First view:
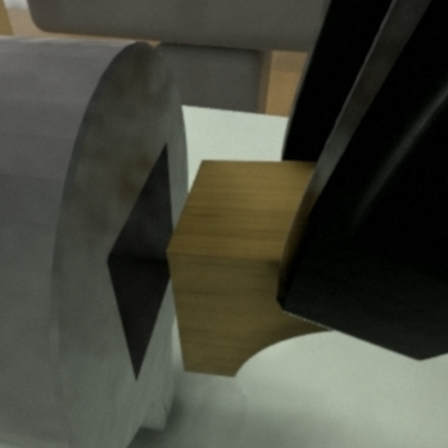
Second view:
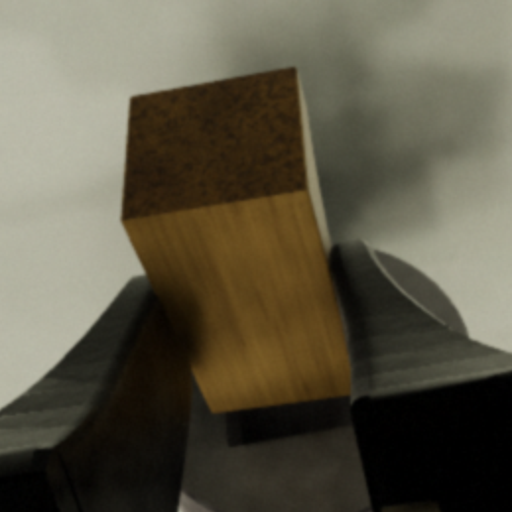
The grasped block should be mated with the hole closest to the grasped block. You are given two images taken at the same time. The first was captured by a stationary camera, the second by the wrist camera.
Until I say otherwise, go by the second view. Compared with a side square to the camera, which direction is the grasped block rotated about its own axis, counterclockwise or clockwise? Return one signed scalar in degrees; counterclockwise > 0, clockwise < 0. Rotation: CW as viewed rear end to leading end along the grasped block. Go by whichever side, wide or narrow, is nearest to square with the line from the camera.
-13
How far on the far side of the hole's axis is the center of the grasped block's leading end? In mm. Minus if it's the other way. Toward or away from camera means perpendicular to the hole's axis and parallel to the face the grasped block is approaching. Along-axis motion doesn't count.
2
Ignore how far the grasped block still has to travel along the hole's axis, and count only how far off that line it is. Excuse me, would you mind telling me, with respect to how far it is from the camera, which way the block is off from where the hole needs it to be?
Too far from the camera
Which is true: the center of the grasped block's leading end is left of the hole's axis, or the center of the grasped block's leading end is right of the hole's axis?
Left
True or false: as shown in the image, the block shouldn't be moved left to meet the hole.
True
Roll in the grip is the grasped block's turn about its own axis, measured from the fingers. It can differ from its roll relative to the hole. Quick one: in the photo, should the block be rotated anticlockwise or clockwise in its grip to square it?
It should be rotated anticlockwise in its grip.
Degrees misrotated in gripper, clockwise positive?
+2°
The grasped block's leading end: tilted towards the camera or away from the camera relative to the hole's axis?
Away
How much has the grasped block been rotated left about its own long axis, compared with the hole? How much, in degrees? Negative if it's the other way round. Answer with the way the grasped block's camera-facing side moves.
4
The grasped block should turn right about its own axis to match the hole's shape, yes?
Yes
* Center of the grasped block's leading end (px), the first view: (192, 263)
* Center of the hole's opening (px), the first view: (151, 261)
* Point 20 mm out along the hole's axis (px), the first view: (263, 275)
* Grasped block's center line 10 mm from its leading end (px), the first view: (247, 267)
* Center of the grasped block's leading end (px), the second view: (281, 342)
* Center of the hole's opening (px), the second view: (300, 367)
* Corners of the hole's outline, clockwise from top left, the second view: (219, 322), (367, 293), (393, 417), (228, 447)
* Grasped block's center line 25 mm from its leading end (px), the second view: (255, 266)
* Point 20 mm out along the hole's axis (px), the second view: (282, 304)
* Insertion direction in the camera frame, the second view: [0.23, 0.72, 0.65]
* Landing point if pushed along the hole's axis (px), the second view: (288, 363)
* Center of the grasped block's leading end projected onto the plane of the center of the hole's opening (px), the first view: (155, 258)
